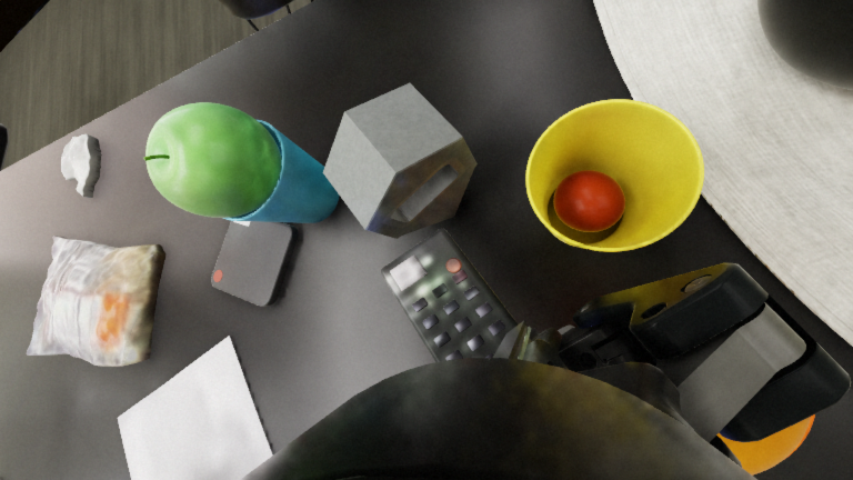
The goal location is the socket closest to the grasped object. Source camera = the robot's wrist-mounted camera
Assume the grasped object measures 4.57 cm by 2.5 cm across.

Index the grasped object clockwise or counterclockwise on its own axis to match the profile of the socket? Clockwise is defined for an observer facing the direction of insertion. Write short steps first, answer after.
Across its leading end, its midline runs from [384, 273] to [445, 231]
Matched to the socket, that would run from [388, 275] to [443, 228]
So it's rolled about 14° clockwise
Answer: counterclockwise
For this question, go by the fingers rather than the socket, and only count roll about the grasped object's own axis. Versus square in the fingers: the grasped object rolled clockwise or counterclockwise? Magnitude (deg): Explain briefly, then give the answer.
Across its leading end, its midline runs from [384, 273] to [445, 231]
Square in the fingers, that would run from [386, 274] to [444, 229]
So it's rolled about 9° clockwise
Answer: clockwise, 9°
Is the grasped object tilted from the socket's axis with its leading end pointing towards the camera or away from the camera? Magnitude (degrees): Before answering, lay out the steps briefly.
If it were straight, the grasped object would be seen about 73° from end-on
It's seen about 67° from end-on
Its rear end leans 73 - 67 = 6° towards the camera, so its leading end points away from the camera
Answer: away, 6°
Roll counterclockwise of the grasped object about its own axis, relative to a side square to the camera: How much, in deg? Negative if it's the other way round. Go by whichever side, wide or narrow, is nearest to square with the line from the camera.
1
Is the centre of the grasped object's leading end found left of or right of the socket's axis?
left
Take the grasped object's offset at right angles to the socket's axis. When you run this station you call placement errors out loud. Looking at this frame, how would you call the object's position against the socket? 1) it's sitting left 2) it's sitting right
1
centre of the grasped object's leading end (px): [415, 252]
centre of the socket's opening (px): [425, 195]
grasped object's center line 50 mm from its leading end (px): [464, 323]
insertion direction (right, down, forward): [-0.60, -0.74, 0.30]
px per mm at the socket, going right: 1.6
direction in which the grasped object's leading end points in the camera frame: [-0.54, -0.74, 0.40]
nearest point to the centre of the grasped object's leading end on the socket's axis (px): [450, 224]
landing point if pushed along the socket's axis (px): [391, 221]
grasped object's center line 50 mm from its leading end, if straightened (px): [468, 321]
